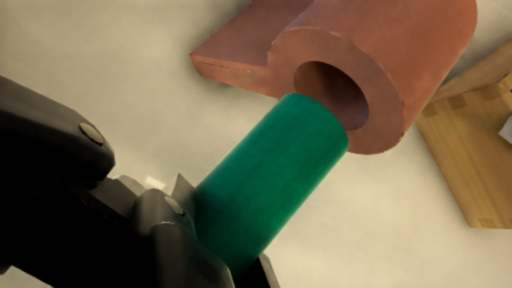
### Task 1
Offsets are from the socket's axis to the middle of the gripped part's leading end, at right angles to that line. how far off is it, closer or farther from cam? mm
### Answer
closer, 3.8 mm
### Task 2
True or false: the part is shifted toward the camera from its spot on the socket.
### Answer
True
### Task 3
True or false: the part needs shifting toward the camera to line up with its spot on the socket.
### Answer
False
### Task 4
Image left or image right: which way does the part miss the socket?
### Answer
Image right
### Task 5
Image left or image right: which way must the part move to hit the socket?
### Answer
Image left
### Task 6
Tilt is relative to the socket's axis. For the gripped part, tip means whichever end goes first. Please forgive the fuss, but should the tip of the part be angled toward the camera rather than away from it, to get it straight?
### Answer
No
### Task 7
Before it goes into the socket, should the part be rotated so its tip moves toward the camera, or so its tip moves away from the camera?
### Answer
It should be rotated so its tip moves away from the camera.
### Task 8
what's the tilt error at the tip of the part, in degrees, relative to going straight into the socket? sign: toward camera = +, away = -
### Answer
+4°
